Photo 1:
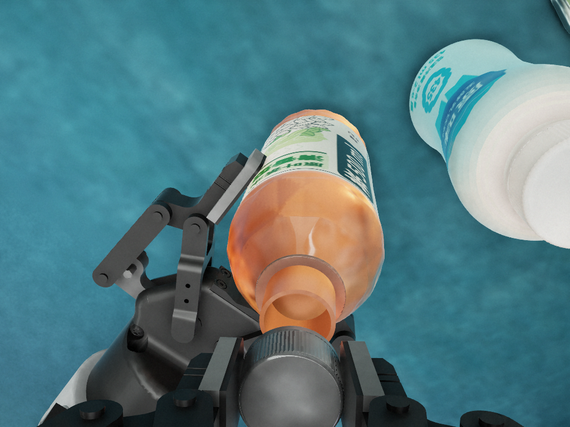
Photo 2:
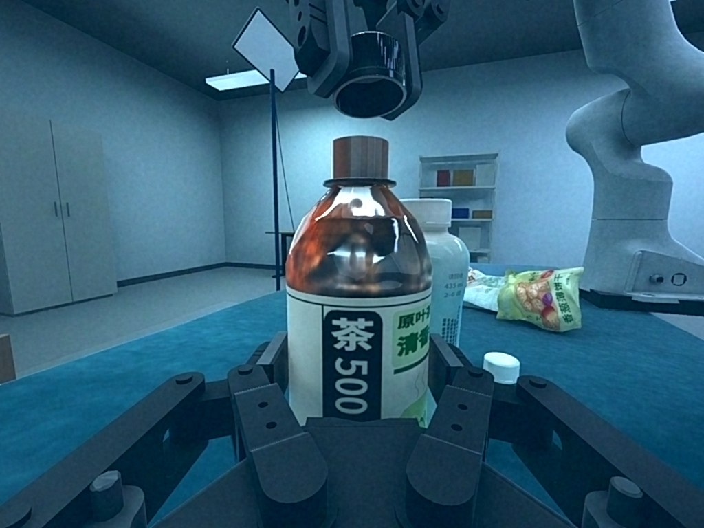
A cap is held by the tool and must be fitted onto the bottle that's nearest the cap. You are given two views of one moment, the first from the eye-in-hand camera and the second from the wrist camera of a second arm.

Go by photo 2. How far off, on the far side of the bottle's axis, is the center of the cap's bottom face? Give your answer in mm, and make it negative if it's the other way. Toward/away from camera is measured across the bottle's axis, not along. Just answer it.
-5.9
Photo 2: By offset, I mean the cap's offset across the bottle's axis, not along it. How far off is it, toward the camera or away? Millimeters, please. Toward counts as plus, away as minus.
+5.9 mm
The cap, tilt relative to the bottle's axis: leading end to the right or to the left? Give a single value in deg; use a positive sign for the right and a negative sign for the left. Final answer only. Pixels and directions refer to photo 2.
+4
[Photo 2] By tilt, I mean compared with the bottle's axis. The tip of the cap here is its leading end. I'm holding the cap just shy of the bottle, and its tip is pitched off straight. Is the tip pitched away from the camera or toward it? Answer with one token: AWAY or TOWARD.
TOWARD
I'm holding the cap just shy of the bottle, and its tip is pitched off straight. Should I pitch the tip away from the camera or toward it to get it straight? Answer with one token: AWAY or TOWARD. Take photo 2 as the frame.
AWAY
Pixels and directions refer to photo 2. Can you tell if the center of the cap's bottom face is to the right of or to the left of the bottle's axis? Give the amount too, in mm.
Right, 3.7 mm
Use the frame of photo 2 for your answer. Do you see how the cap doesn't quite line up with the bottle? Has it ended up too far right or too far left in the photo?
It's ended up too far right.
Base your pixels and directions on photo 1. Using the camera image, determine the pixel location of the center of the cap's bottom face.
(291, 371)
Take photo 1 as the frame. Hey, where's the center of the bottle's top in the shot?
(297, 322)
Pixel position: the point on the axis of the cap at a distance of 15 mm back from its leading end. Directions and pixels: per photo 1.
(290, 397)
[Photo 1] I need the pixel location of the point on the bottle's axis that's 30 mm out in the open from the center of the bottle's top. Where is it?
(291, 384)
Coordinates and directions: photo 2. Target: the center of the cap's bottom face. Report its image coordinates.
(369, 99)
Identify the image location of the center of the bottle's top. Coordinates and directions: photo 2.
(359, 143)
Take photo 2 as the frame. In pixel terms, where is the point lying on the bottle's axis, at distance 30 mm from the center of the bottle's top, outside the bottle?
(360, 68)
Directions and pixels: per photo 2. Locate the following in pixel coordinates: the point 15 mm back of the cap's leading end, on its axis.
(367, 63)
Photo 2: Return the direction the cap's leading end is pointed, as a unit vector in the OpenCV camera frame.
[0.06, 1.00, -0.04]
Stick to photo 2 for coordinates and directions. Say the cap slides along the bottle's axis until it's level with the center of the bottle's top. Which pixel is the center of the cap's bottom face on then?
(368, 139)
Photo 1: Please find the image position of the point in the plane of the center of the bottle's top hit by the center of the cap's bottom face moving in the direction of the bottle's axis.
(294, 340)
